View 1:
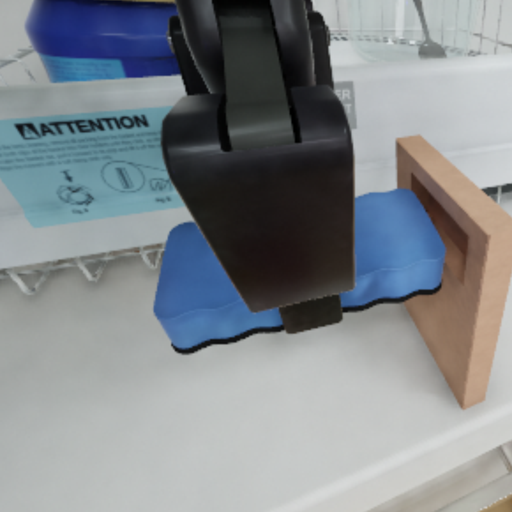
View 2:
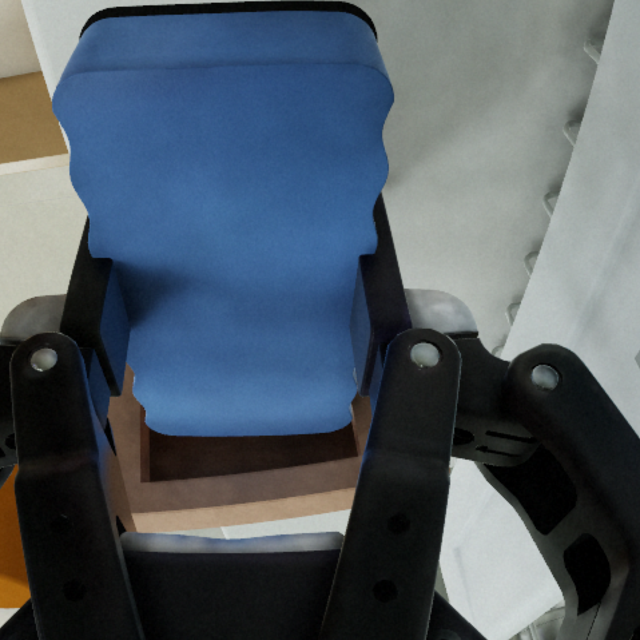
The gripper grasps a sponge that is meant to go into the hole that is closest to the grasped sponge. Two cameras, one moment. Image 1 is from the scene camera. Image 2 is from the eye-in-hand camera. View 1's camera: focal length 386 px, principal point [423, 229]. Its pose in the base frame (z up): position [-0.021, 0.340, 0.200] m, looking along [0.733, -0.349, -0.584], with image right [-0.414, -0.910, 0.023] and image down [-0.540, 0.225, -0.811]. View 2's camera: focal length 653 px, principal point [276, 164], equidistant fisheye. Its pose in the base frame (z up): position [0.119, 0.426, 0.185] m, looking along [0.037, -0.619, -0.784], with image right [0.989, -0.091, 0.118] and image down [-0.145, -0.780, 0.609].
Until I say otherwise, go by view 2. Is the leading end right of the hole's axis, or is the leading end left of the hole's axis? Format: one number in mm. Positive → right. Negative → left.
3.0

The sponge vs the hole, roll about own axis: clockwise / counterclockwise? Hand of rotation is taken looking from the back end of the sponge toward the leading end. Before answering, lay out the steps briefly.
Across its leading end, its midline runs from [165, 402] to [337, 398]
Matched to the hole, that would run from [164, 408] to [336, 392]
So it's rolled about 5° clockwise
So: Clockwise

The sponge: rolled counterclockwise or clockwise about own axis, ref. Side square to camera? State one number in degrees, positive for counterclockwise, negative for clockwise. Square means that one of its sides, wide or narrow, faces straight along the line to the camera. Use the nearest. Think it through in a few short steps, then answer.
Across its leading end, its midline runs from [165, 402] to [337, 398]
Square to the camera, that would run from [164, 407] to [336, 394]
So it's rolled about 4° clockwise
So: -4

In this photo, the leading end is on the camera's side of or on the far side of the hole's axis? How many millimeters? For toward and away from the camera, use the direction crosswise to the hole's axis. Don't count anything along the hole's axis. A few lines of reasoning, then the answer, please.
View 2: leading end at [250, 402], hole at [246, 428]
View 1: leading end at [428, 234], hole at [435, 224]
Let g be the gap along the axis, d the offset away from view 2's camera, and s the offset to the right in view 2
s ≈ 3.0 mm
In view 2 it looks 6.6 mm out along the axis: 0.49 g + 0.87 d - 0.02 s = 6.6
In view 1 it looks 4.3 mm out along the axis: 0.93 g + 0.2 d + 0.32 s = 4.3
Solving: g = 2.2 mm, d = 6.4 mm
So: Far side, 6.4 mm

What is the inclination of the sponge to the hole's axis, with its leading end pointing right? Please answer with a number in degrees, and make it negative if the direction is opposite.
-4

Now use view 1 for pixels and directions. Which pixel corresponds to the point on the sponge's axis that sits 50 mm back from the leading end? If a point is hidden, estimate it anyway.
[319, 256]

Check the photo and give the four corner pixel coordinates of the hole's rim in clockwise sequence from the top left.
[410, 171], [469, 236], [463, 286], [410, 215]

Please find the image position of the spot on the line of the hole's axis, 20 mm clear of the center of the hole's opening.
[393, 234]

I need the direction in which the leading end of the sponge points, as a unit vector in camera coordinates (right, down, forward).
[0.94, -0.18, 0.29]

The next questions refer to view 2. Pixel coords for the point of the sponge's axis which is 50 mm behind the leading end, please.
[240, 277]

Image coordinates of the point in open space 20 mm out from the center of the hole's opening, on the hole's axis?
[235, 389]

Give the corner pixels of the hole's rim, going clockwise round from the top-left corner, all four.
[140, 399], [345, 372], [363, 455], [139, 483]

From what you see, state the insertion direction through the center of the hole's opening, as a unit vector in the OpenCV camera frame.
[0.09, 0.78, 0.62]

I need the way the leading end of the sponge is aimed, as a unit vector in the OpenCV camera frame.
[0.01, 0.79, 0.61]

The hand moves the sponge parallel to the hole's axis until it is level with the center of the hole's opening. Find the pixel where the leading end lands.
[251, 406]

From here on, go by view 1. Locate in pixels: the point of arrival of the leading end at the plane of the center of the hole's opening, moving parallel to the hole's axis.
[432, 233]

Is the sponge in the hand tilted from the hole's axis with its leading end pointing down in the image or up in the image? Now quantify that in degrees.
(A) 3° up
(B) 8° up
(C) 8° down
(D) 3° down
D

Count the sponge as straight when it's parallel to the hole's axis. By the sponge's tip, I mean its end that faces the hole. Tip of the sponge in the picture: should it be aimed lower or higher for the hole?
higher

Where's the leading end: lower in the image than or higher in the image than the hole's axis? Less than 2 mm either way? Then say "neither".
Lower

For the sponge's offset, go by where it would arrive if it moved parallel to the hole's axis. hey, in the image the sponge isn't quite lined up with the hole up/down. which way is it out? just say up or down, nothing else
down
